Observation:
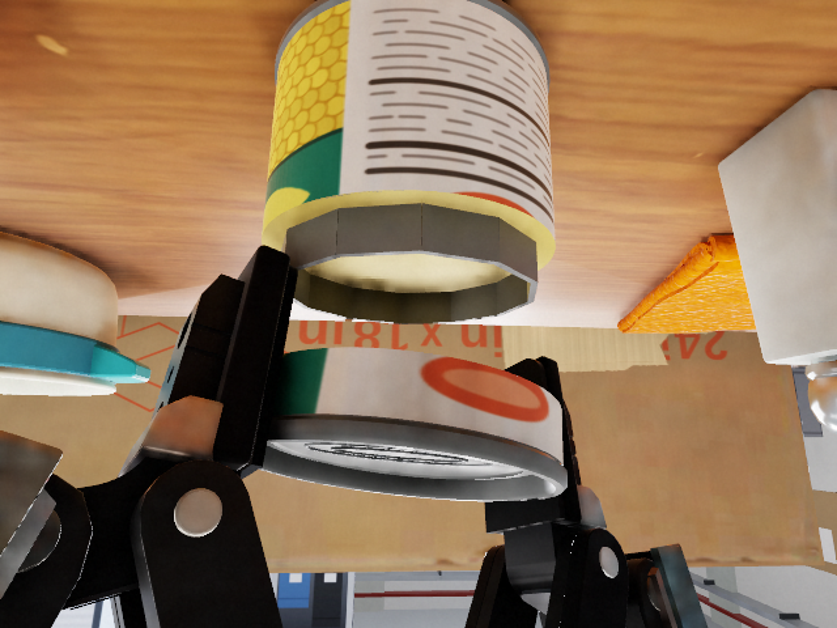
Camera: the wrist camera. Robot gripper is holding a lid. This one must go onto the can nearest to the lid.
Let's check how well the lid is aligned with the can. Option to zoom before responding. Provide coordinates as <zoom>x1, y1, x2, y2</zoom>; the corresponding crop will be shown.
<zoom>230, 140, 670, 580</zoom>
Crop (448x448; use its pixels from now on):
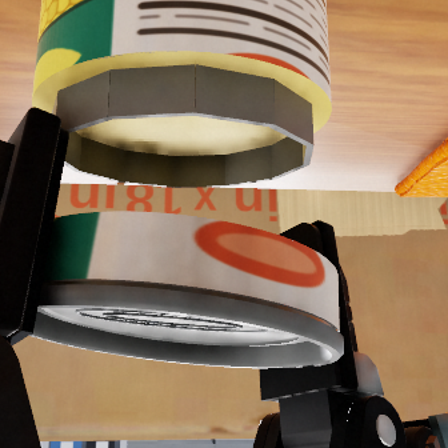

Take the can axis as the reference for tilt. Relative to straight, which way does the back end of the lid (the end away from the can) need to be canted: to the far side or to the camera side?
Far side

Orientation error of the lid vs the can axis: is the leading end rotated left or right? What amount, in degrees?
Right, 5°

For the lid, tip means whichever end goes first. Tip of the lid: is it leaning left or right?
Right.
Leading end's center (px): (177, 271)
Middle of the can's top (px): (181, 159)
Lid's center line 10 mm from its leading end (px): (171, 321)
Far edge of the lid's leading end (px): (174, 304)
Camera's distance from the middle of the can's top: 10.8 cm
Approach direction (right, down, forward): [0.02, -0.97, 0.24]
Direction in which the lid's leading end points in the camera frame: [0.10, -0.89, 0.44]
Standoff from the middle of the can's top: 24 mm
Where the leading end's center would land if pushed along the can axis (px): (179, 160)
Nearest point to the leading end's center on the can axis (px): (178, 271)
